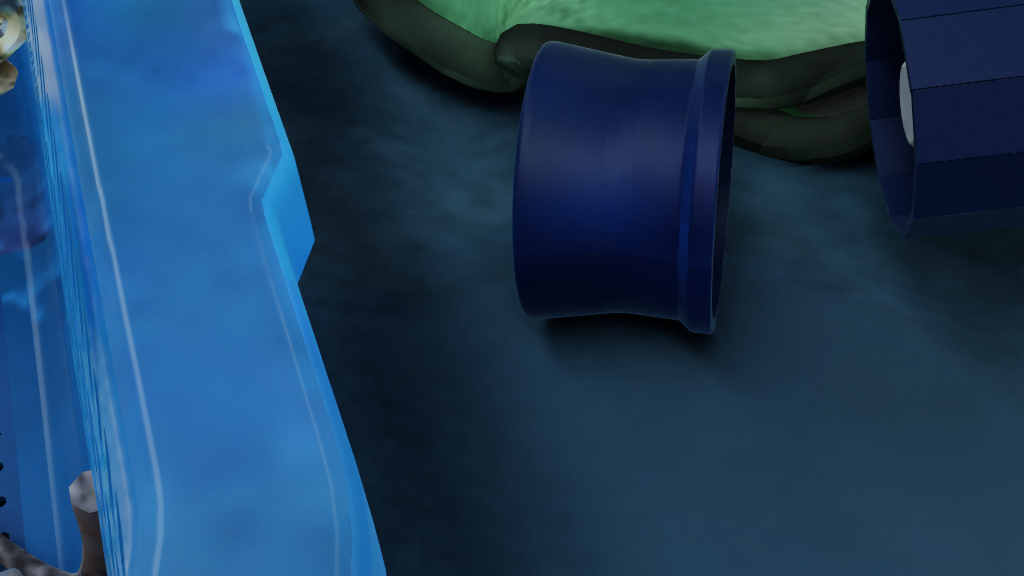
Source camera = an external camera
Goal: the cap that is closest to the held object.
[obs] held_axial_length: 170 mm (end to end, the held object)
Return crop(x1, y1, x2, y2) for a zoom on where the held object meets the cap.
crop(474, 0, 1024, 550)
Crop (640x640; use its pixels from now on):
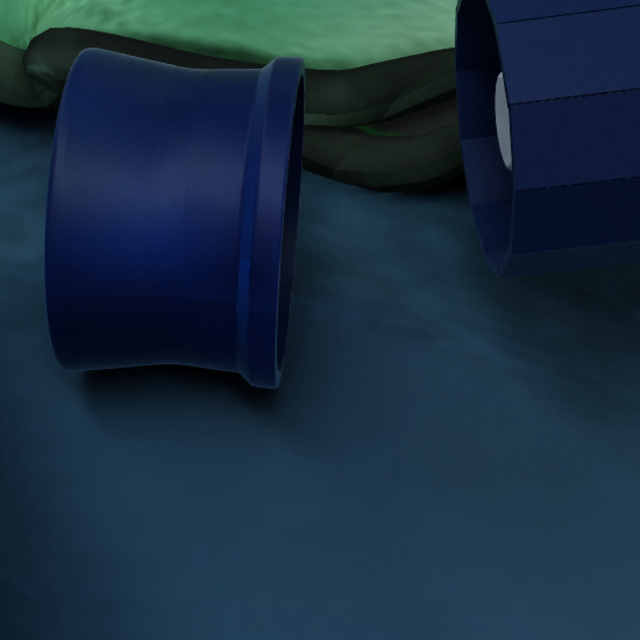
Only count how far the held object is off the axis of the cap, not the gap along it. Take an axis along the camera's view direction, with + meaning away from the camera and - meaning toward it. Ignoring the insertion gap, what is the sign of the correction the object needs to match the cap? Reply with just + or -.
+
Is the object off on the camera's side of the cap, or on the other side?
the camera's side
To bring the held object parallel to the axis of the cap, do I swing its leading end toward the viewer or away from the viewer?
Away
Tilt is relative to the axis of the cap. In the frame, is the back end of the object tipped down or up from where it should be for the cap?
up
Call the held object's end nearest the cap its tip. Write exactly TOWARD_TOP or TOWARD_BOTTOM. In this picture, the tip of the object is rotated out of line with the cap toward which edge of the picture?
TOWARD_BOTTOM
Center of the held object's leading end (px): (481, 124)
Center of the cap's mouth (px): (291, 224)
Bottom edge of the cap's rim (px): (279, 373)
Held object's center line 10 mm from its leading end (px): (557, 115)
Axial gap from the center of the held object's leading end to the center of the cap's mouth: 24.8 mm
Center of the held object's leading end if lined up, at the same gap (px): (467, 236)
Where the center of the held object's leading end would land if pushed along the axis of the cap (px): (296, 114)
